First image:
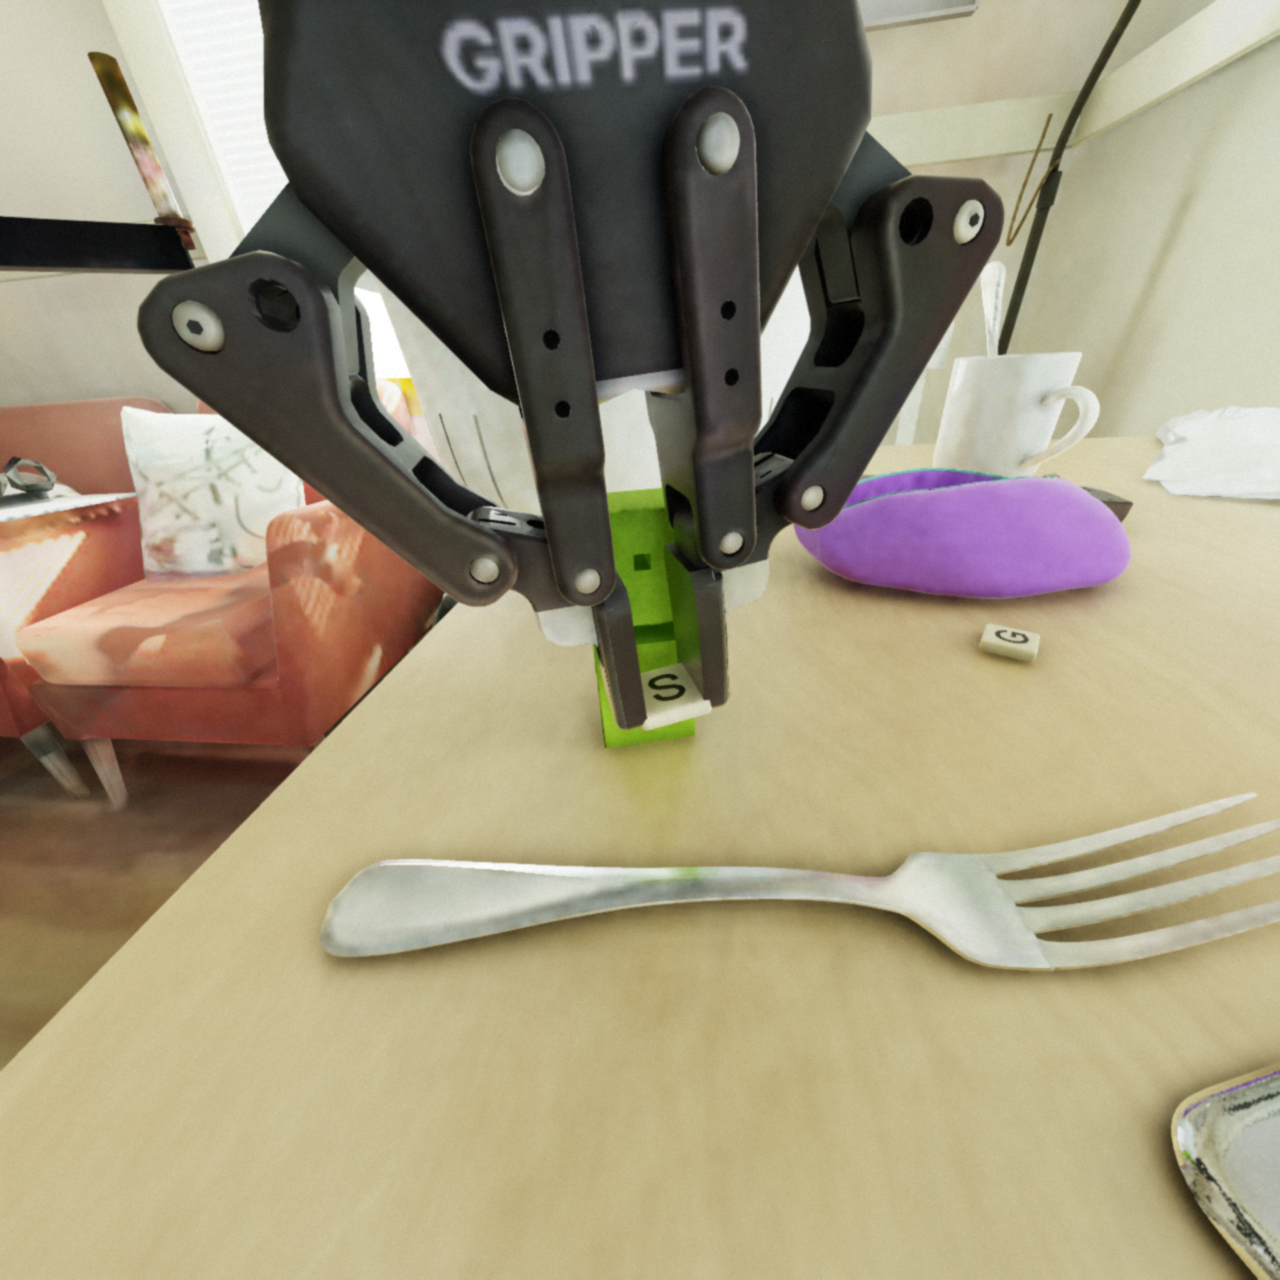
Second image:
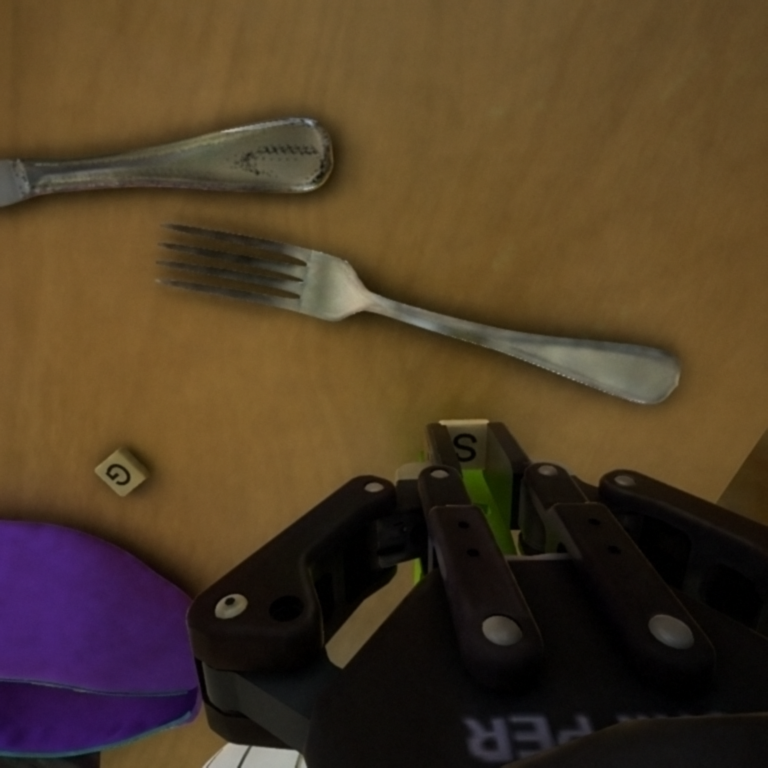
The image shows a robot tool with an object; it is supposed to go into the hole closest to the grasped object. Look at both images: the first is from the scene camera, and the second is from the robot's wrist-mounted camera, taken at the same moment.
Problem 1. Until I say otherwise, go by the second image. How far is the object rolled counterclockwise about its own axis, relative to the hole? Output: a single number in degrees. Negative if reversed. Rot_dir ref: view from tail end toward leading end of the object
6.1
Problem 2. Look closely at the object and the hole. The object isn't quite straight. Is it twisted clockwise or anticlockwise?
anticlockwise
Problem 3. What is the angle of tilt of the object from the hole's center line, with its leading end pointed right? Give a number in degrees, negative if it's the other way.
4.7
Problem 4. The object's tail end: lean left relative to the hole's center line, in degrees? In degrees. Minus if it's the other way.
4.7
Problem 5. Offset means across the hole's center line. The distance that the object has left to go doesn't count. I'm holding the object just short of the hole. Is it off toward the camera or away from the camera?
It's off away from the camera.
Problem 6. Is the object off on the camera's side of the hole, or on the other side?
the other side
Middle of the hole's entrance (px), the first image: (645, 634)
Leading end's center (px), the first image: (657, 674)
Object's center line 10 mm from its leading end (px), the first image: (667, 695)
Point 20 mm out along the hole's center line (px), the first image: (658, 670)
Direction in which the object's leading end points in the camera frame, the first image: [-0.23, -0.48, 0.84]
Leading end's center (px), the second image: (462, 468)
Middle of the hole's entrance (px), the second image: (462, 506)
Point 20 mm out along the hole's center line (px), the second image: (469, 458)
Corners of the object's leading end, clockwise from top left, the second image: (436, 465), (485, 464), (489, 470), (438, 471)
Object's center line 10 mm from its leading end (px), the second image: (463, 443)
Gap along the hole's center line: 12 mm
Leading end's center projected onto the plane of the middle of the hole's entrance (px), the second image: (458, 497)
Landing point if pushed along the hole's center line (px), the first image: (650, 651)
